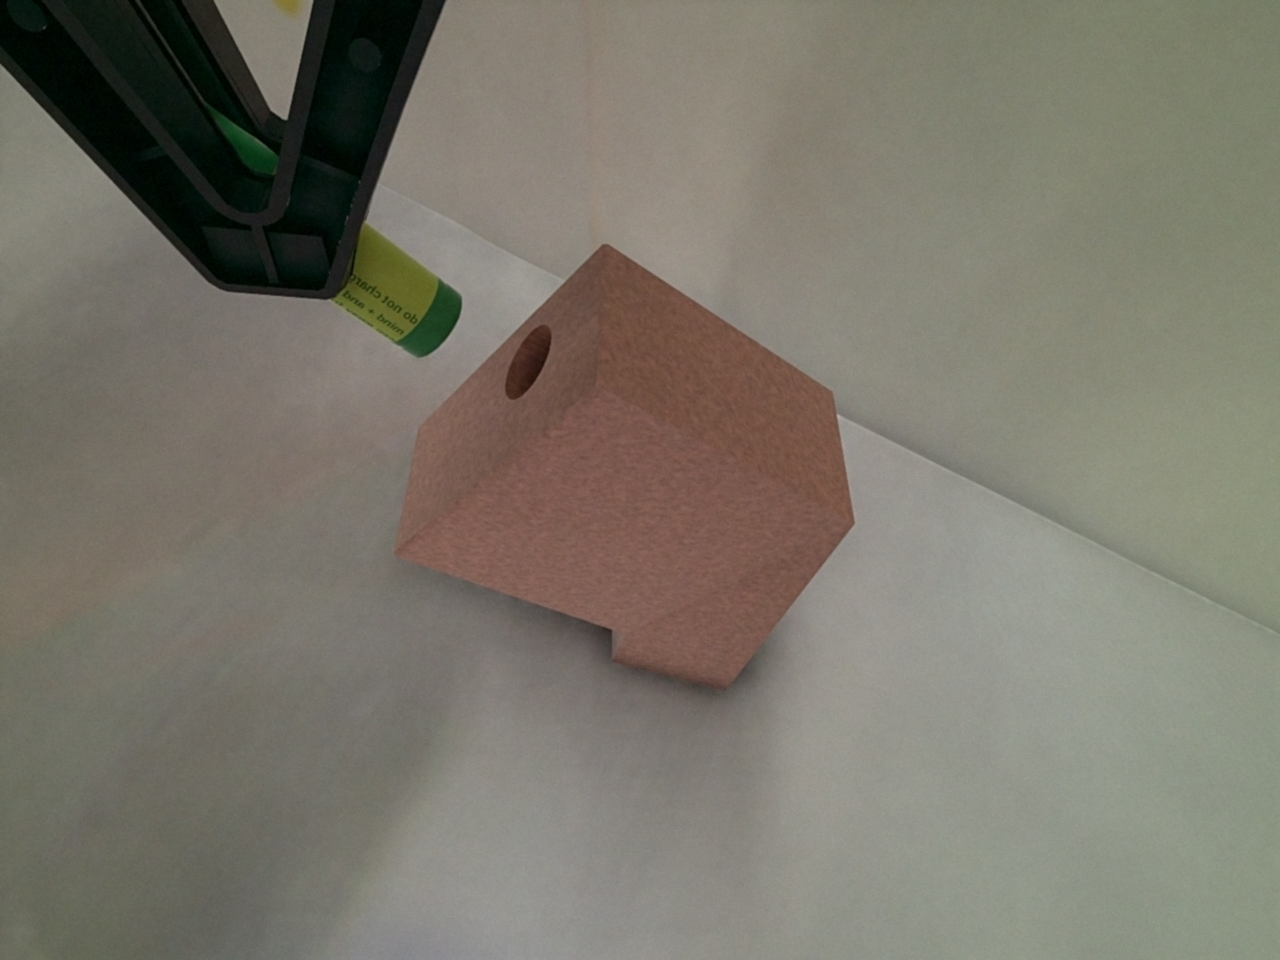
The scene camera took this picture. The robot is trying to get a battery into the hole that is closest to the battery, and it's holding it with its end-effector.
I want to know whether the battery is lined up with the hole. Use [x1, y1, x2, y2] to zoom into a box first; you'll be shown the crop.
[310, 190, 640, 520]
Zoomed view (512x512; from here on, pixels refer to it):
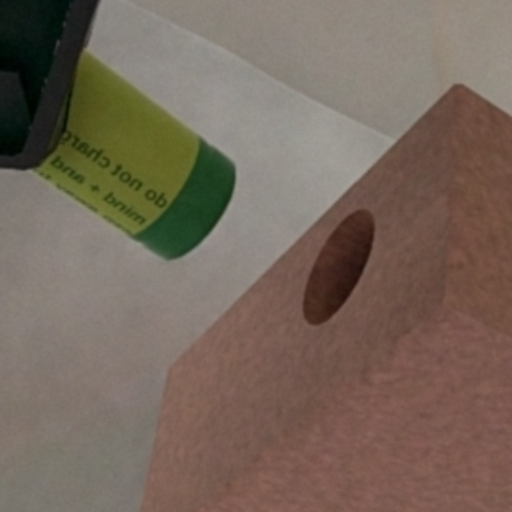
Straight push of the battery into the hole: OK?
No. Swing the battery's tail end 8° toward the bottom of the picture and 6° to the far side, pivoting on its leading end. Shift the battery 1.4 mm toward the top of the picture and 1.1 mm to the near side. Then push it straight in.
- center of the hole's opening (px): [337, 267]
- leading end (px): [210, 219]
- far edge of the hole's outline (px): [317, 256]
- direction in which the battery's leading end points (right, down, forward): [0.64, 0.45, 0.62]
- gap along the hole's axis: 11.7 mm
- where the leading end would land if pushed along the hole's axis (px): [326, 279]
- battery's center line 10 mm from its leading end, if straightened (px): [99, 161]
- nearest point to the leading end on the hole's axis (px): [220, 205]
